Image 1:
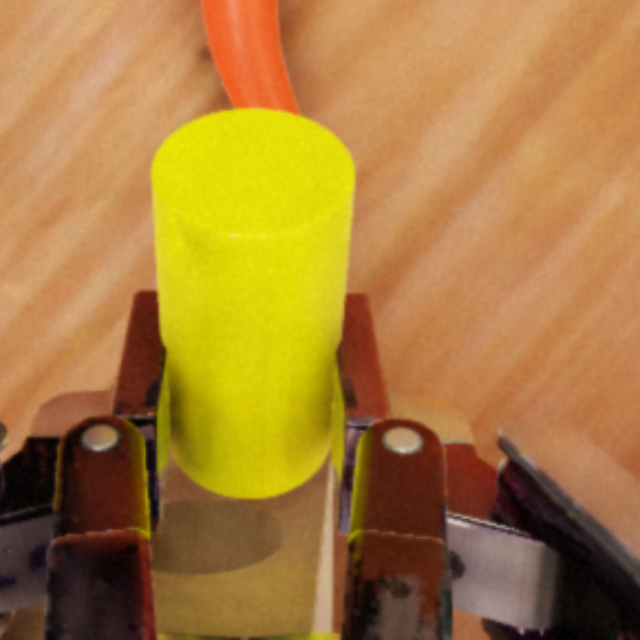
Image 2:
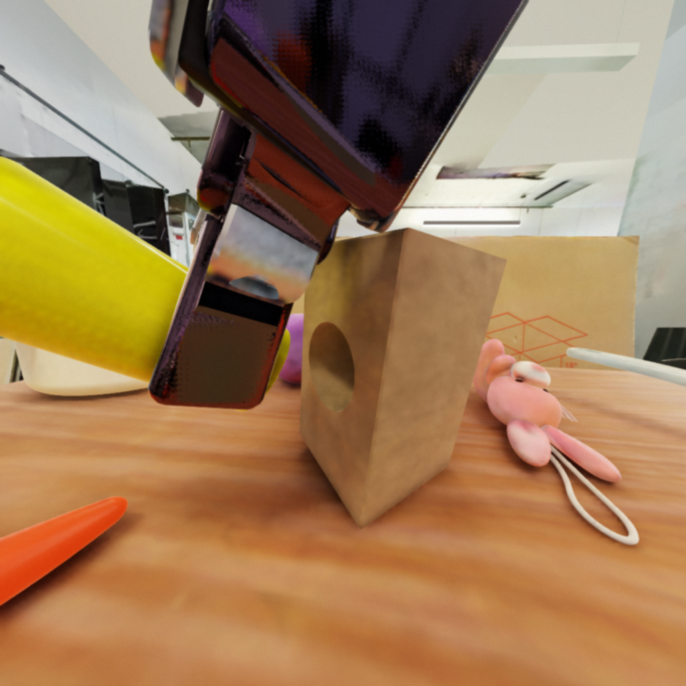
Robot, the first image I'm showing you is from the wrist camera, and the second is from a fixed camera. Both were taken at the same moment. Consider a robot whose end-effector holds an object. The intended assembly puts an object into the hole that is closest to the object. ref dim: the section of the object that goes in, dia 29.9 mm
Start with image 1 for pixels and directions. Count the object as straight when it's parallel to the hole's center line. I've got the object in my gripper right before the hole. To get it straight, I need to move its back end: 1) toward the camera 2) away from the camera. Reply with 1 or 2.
2

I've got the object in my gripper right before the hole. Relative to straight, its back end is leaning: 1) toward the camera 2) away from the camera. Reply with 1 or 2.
1

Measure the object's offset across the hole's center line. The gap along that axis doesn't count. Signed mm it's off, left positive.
-9.2 mm

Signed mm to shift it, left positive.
9.2 mm

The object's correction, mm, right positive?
-9.2 mm
